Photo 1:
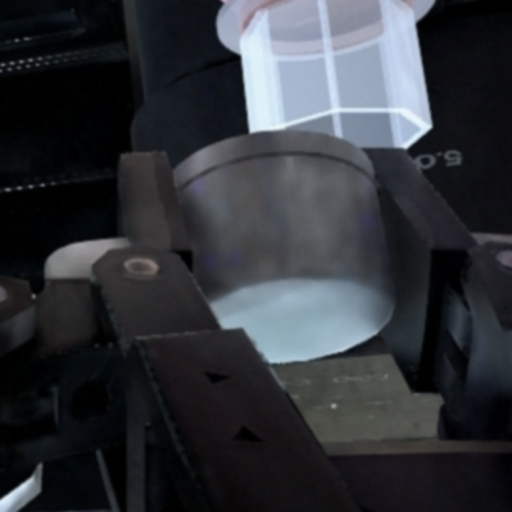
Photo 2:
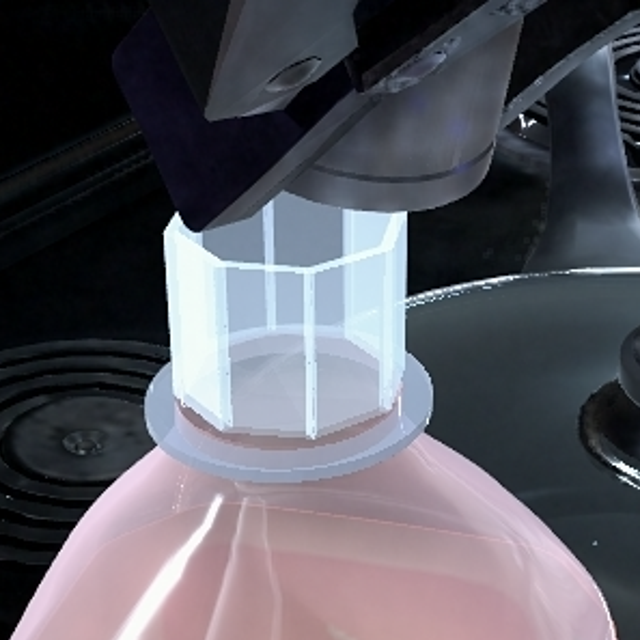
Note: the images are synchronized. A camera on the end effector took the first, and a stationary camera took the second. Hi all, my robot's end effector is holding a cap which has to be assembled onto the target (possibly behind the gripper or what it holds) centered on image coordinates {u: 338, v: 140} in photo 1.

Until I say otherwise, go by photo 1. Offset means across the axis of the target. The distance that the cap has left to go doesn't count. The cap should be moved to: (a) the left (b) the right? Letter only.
b
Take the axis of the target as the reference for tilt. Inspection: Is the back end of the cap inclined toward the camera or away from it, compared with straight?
The back end is inclined 14.2° toward the camera.
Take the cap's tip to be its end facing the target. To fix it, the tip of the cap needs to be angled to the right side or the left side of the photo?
It needs to be angled to the right side.
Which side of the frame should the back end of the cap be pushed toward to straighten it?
Left
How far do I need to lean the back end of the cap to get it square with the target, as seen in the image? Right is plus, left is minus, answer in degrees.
-2.3°
